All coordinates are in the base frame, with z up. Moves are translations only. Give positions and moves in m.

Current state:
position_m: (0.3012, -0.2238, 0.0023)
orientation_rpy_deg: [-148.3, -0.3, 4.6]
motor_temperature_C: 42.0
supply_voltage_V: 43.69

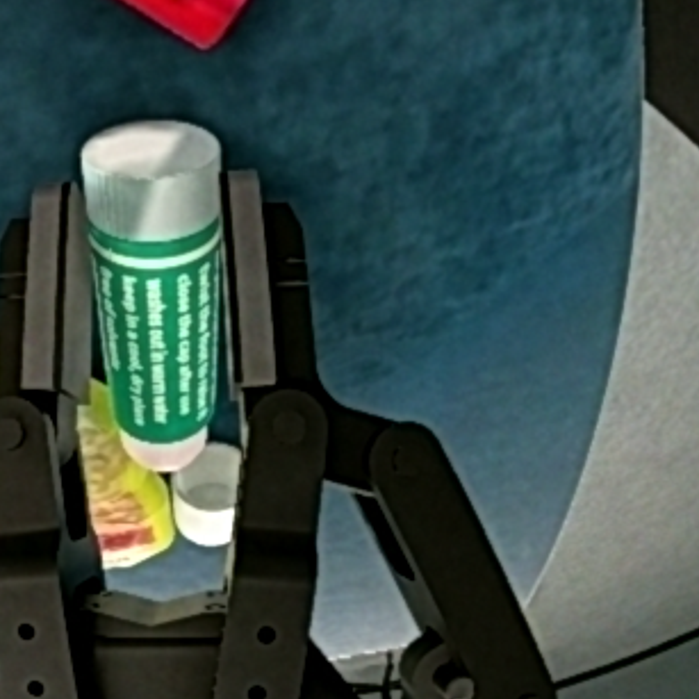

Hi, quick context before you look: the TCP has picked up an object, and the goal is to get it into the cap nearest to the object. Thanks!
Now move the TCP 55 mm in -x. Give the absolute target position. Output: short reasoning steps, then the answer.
Now at (0.3012, -0.2238, 0.0023)
Move by (-0.0550, 0.0000, 0.0000)
x: 0.3012 - 0.0550 = 0.2462
y: -0.2238 + 0.0000 = -0.2238
z: 0.0023 + 0.0000 = 0.0023
Answer: (0.2462, -0.2238, 0.0023)

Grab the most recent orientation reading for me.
[-148.3, -0.3, 4.6]
